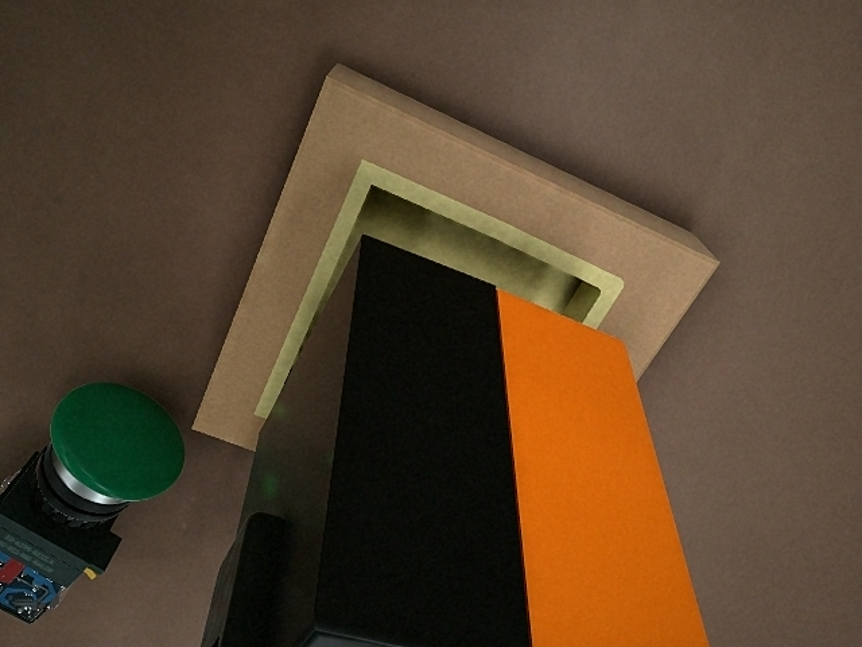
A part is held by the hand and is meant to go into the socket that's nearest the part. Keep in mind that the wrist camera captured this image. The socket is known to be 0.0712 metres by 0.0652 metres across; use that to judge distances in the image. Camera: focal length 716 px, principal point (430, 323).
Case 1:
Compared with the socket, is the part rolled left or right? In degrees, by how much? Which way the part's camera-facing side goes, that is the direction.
Right, 1°

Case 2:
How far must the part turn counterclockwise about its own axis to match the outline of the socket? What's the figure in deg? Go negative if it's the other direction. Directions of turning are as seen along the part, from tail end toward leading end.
+1

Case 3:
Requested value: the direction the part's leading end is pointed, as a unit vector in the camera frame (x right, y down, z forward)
[0.00, -0.68, 0.73]

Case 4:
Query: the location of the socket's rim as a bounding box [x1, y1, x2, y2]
[273, 183, 604, 484]

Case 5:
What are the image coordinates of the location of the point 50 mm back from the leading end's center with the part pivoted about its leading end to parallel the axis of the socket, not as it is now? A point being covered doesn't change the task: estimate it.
(431, 536)

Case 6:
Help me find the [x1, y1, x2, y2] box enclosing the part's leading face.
[259, 230, 625, 493]

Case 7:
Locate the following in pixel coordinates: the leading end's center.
(430, 385)

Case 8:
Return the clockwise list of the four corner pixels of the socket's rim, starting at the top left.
(371, 183), (604, 287), (480, 484), (273, 407)

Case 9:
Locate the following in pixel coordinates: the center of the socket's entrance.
(431, 350)

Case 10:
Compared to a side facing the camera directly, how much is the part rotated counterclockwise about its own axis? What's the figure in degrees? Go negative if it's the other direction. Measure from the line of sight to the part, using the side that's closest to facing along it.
-26

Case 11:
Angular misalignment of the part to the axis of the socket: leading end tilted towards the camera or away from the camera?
Towards

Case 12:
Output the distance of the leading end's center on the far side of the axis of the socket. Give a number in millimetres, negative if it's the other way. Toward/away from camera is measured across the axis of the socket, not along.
-3.5

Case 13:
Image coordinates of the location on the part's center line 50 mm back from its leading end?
(429, 583)

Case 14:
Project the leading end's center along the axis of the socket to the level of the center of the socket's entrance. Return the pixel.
(430, 339)
